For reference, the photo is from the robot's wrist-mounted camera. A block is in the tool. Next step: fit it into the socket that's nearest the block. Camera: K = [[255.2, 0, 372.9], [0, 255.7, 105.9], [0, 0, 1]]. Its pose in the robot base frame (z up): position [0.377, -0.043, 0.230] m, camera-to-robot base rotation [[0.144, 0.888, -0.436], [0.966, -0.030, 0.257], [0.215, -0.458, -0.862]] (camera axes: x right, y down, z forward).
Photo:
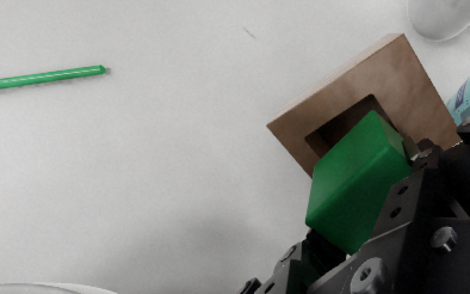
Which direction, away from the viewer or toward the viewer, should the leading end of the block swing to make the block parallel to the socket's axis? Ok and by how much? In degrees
away, 1°

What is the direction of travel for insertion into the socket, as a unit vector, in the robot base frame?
[-0.68, 0.15, -0.72]

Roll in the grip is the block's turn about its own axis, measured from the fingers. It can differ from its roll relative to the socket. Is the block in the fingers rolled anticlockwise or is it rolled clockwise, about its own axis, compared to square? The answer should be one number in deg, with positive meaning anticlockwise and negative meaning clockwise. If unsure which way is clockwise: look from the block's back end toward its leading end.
7

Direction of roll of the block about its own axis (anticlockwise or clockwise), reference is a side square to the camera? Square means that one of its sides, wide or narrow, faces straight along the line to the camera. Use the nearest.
anticlockwise

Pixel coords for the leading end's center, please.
(371, 162)

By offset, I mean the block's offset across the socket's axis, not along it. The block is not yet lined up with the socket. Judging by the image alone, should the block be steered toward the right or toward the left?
Toward the left

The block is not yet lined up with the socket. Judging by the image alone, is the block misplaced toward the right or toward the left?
Toward the right

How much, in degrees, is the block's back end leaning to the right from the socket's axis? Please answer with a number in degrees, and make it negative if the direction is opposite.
1

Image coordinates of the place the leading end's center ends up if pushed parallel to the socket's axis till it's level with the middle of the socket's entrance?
(370, 156)

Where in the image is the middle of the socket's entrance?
(360, 146)

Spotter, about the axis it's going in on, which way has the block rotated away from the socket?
Counterclockwise

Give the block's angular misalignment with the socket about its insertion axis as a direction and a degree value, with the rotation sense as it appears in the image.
anticlockwise 11 deg

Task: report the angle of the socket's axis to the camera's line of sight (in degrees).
25°

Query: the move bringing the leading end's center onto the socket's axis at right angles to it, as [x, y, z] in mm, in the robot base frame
[-5.9, -6.5, 4.2]

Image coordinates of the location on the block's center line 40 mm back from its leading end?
(381, 204)

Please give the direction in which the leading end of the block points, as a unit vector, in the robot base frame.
[-0.68, 0.13, -0.72]

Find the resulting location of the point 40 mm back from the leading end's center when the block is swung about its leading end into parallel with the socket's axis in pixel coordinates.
(380, 203)

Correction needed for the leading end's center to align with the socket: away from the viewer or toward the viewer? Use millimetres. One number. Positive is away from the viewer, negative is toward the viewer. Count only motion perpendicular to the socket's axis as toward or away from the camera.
-8.4

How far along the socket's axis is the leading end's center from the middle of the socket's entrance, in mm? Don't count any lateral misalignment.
7.4 mm
